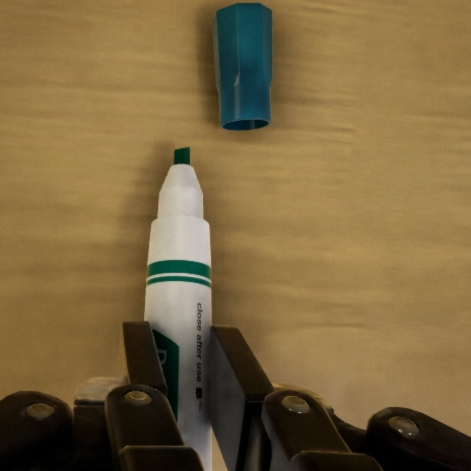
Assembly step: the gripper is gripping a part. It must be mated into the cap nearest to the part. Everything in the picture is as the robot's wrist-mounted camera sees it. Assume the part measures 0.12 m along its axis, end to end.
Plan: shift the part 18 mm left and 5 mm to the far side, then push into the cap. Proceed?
No. That move goes the wrong way. Swing the part's back end 2.2° right and 14.5° to the far side, pivoting on its leading end. Move the part 18 mm right and 5 mm to the far side. Then push it straight in.
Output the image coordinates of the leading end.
(183, 145)
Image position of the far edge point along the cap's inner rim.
(244, 130)
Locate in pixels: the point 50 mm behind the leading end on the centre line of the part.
(179, 317)
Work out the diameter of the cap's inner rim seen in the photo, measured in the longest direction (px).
46 px
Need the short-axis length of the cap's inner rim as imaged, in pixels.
10 px
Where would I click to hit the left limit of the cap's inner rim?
(222, 126)
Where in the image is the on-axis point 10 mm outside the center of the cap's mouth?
(246, 159)
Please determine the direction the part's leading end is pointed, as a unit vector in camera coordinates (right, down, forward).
[0.07, -0.95, 0.31]
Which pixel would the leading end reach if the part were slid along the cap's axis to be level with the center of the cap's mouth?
(182, 125)
